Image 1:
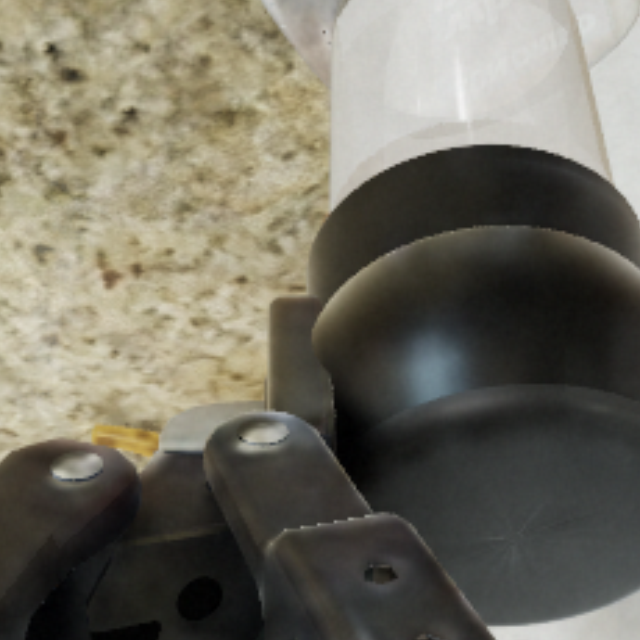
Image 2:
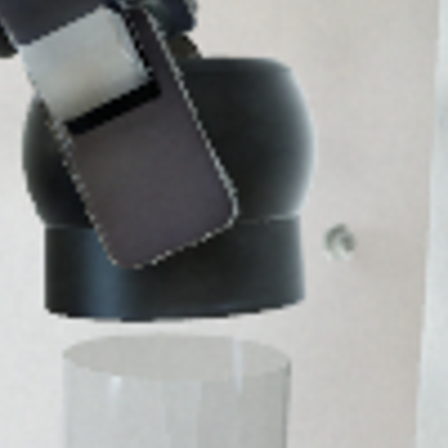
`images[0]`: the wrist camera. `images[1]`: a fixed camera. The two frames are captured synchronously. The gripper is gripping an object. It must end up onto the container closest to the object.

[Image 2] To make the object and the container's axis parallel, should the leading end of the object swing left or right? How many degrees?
4° left
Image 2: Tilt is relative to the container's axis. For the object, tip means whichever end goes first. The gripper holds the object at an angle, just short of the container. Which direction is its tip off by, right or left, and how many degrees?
Right, 4 degrees
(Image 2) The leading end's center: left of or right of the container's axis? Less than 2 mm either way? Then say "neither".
neither
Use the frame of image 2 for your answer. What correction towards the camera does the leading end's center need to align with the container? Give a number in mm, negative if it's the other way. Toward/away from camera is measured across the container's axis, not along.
-0.5
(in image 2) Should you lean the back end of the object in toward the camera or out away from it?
toward
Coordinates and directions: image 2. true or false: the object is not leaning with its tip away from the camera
true
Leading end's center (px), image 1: (474, 274)
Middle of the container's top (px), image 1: (472, 225)
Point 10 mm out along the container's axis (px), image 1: (477, 276)
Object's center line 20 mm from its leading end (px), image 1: (491, 382)
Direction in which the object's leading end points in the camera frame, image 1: [0.01, -0.65, 0.76]
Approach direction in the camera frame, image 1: [0.03, -0.71, 0.71]
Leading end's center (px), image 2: (176, 302)
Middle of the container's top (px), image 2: (176, 354)
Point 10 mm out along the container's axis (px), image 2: (177, 300)
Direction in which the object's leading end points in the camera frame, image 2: [0.04, 1.00, 0.07]
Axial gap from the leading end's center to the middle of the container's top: 9.8 mm
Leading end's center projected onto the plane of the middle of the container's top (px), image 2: (174, 355)
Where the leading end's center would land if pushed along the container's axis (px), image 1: (469, 224)
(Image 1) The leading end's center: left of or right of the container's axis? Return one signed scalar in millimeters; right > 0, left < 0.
-0.5
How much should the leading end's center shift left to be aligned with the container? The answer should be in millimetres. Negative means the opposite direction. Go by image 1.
-0.5
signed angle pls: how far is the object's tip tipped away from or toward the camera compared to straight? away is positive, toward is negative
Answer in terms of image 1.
+4°
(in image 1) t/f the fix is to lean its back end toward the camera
false
